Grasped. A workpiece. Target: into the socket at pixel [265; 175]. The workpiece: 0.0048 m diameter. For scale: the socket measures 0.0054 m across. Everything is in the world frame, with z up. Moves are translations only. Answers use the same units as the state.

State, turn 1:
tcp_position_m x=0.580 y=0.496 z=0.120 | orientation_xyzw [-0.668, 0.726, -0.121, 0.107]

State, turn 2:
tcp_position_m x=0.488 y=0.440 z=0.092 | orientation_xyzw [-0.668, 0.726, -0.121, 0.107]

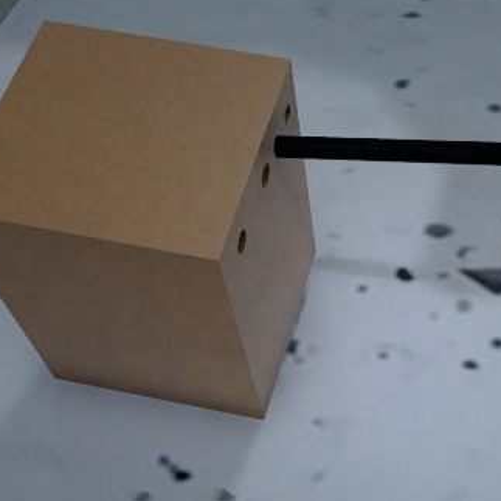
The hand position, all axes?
x=0.488 y=0.440 z=0.092
